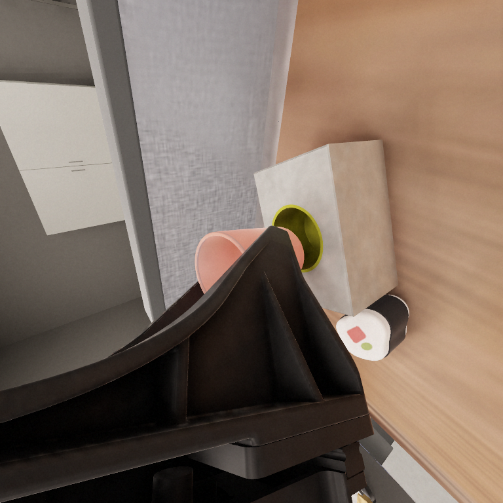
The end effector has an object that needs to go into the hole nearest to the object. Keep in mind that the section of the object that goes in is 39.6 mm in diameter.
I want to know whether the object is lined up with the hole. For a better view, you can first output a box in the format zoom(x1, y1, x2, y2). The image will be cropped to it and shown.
zoom(220, 170, 360, 310)
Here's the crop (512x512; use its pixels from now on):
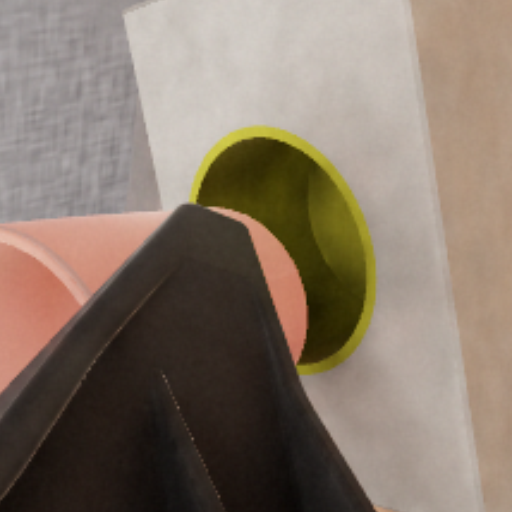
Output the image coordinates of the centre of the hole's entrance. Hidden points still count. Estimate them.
[271, 254]
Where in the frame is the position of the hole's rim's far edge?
[204, 281]
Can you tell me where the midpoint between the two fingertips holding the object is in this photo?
[110, 280]
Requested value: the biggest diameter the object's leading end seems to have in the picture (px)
188 px
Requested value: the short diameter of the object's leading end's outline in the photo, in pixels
148 px
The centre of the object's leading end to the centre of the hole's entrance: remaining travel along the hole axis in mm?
6.7 mm
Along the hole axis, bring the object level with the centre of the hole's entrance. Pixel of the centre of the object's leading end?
[256, 290]
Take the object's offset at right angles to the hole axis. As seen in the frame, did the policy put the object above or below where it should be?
Below
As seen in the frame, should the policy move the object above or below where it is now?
Above
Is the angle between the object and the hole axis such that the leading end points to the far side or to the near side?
Far side
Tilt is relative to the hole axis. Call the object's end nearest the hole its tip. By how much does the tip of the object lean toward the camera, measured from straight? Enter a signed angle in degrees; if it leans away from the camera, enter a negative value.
-14°
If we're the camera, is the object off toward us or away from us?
away from us
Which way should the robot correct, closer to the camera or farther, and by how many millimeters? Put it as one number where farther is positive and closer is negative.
-6.9 mm
